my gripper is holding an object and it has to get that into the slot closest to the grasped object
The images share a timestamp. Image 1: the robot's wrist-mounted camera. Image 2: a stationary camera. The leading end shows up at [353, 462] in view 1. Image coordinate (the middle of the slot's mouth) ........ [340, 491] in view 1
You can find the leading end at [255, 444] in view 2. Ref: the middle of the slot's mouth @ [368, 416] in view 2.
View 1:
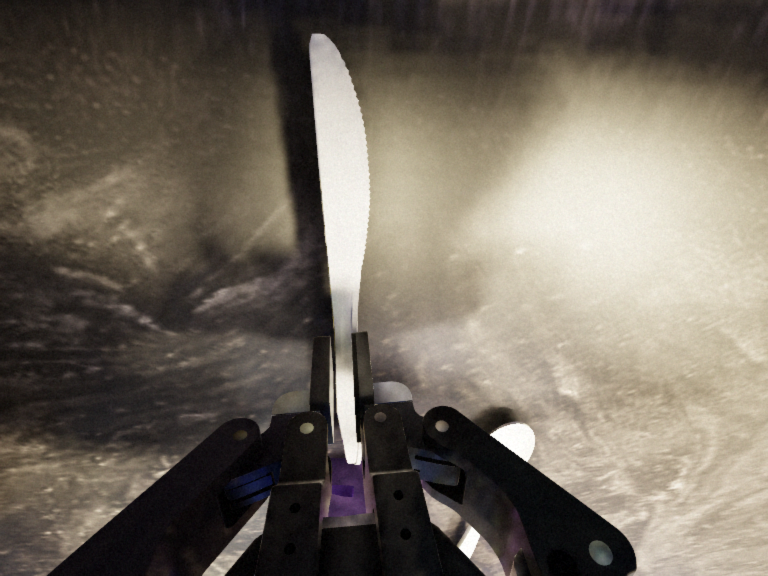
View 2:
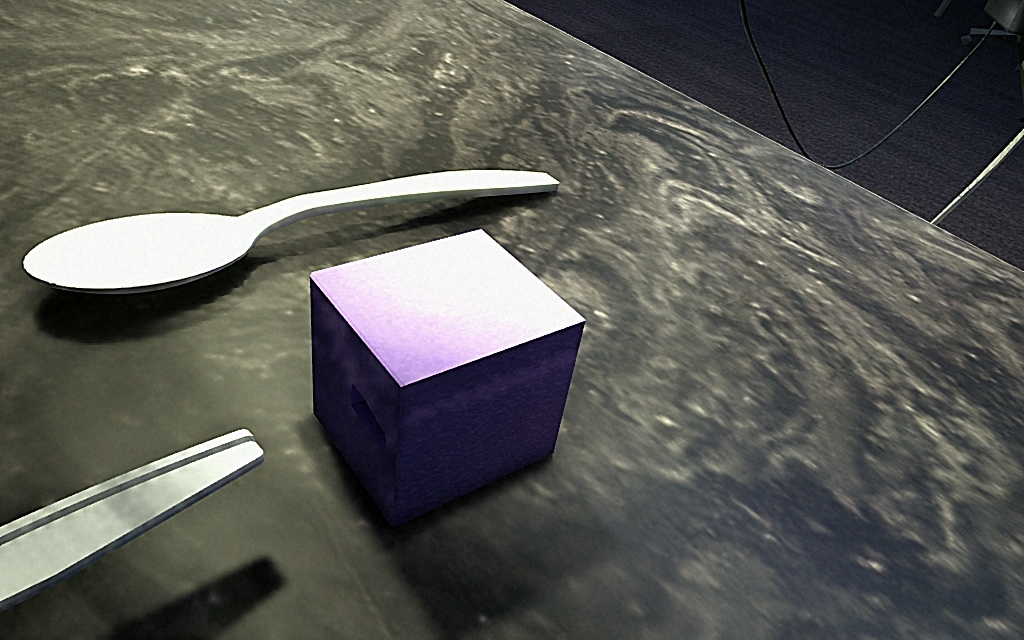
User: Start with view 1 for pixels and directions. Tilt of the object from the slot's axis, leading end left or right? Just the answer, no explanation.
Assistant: Right
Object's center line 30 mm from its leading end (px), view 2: [72, 532]
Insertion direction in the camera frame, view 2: [0.80, -0.27, 0.53]
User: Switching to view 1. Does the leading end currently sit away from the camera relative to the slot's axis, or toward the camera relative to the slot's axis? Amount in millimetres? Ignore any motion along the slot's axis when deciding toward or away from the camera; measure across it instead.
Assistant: Away, 2.3 mm
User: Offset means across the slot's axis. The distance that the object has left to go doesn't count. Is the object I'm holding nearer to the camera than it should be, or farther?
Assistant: It's farther than it should be.
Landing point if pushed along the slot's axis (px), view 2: [356, 407]
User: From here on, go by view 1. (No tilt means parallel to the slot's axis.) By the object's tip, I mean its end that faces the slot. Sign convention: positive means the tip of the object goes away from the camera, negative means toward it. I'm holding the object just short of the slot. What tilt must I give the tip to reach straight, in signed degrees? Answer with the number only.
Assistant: -2
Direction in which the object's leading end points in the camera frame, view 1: [-0.01, 0.88, 0.48]
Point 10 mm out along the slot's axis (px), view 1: [342, 477]
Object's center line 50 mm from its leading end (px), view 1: [350, 384]
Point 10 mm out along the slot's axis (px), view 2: [316, 435]
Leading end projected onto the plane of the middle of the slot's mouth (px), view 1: [349, 488]
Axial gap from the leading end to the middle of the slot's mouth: 19.3 mm
